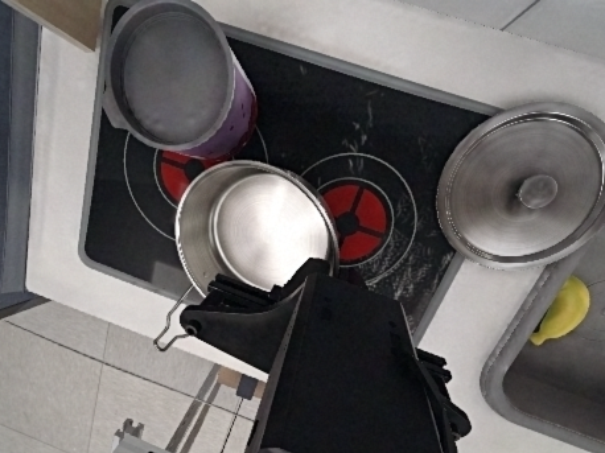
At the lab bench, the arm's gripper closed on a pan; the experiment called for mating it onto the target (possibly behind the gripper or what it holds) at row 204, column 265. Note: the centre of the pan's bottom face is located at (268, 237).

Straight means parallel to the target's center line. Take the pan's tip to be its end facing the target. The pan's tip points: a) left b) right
b

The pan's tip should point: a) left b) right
a

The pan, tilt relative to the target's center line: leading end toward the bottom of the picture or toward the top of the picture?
Up

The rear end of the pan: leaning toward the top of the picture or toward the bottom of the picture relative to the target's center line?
Down

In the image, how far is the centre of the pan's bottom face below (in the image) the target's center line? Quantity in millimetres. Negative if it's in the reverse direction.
20.5

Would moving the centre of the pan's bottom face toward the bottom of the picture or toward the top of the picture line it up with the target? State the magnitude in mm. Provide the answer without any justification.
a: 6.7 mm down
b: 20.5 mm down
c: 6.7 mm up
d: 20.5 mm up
d
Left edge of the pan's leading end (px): (212, 231)
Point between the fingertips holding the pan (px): (329, 276)
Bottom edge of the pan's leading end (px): (272, 294)
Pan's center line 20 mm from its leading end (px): (255, 249)
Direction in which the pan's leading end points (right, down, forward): [0.36, -0.38, 0.86]

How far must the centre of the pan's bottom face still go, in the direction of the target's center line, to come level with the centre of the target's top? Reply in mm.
Can't tell exactly from nearly end-on: roughly 16 to 36 mm. A look from the side would help.
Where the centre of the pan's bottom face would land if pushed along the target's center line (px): (273, 233)
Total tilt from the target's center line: 16 degrees
